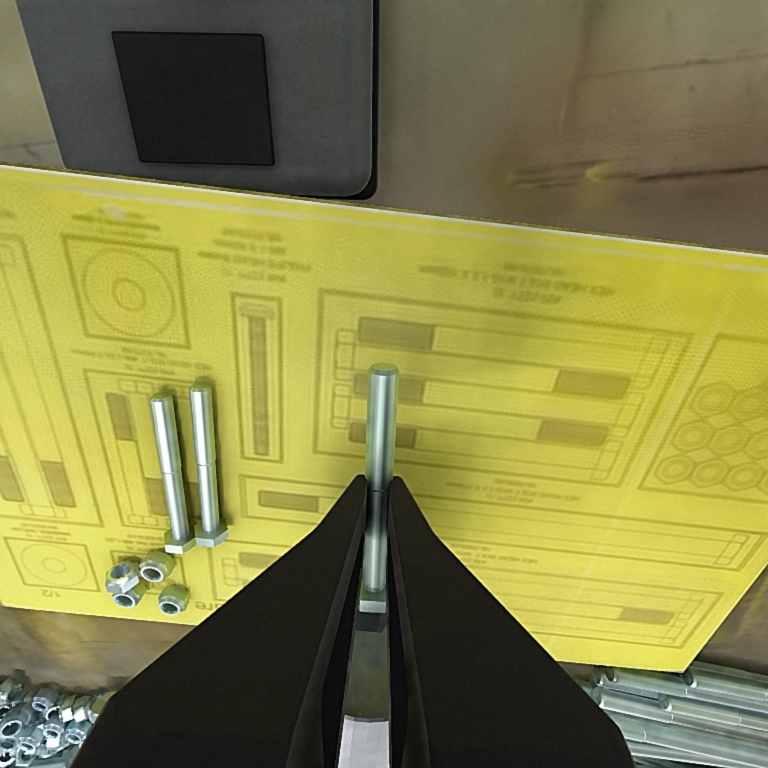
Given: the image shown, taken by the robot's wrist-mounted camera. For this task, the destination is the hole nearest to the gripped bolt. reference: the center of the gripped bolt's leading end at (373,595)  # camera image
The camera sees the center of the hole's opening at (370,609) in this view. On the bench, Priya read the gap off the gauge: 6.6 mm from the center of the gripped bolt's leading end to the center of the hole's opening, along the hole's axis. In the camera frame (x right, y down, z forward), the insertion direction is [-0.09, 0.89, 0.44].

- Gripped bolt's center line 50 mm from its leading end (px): (379,457)
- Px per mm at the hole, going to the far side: 3.0
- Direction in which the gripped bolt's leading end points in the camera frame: [-0.04, 0.93, 0.37]
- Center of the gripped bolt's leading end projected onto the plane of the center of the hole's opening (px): (371,608)
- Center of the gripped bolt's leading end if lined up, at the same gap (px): (371,596)
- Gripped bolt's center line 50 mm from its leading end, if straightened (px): (389,467)

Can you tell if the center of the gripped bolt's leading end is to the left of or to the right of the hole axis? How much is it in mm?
Right, 0.6 mm

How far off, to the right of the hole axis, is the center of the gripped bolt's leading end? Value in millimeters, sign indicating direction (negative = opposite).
0.6

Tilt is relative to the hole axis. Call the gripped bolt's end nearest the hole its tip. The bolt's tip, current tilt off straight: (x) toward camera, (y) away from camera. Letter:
x

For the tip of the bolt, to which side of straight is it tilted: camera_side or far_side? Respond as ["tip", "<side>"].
["tip", "camera_side"]

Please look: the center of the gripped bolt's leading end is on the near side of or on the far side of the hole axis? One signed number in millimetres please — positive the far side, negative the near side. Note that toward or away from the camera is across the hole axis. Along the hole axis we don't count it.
0.3

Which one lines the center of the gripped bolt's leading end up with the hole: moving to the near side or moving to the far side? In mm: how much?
Near side, 0.3 mm

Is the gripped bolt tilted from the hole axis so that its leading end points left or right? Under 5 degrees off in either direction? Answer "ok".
ok

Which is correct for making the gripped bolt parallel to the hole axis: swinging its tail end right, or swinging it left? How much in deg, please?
Right, 3.4 degrees
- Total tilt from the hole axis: 5.7 degrees
